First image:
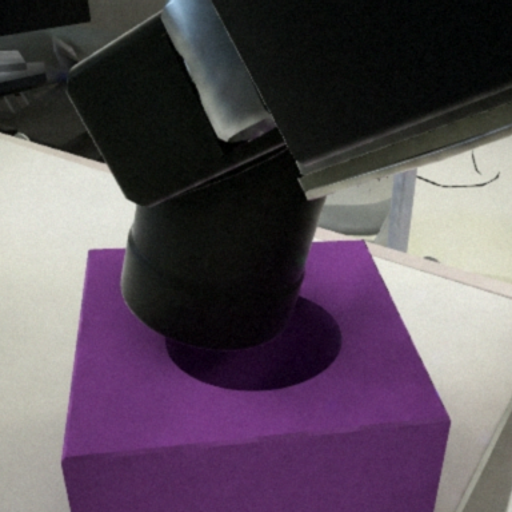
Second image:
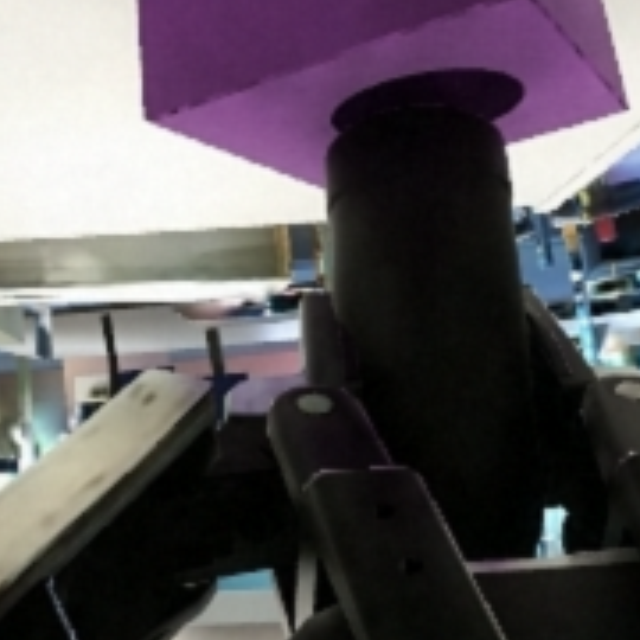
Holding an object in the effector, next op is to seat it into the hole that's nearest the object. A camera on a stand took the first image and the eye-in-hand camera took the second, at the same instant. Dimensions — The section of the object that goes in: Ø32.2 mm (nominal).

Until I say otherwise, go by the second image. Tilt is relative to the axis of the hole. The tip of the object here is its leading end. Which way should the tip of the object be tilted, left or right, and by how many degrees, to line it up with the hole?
Left, 2 degrees
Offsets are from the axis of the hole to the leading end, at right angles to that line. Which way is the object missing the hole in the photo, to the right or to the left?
It's missing it to the left.
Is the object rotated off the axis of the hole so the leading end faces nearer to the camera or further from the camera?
further
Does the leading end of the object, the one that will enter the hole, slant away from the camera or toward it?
away
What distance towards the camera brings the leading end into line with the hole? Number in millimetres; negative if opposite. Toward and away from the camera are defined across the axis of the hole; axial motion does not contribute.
10
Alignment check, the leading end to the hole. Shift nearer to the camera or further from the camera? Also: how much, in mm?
nearer, 10 mm
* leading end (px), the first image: (207, 303)
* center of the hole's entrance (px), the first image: (255, 335)
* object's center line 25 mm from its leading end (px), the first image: (235, 186)
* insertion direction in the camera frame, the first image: [-0.11, 0.83, 0.55]
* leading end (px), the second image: (414, 148)
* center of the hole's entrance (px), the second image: (428, 108)
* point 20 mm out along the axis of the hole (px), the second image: (446, 224)
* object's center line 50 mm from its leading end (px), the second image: (437, 428)
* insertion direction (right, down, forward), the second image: [-0.08, -0.94, 0.33]
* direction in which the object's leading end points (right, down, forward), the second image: [0.02, -0.85, 0.52]
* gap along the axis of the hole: 3 mm
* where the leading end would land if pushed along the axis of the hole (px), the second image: (411, 131)
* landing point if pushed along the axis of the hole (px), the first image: (208, 317)
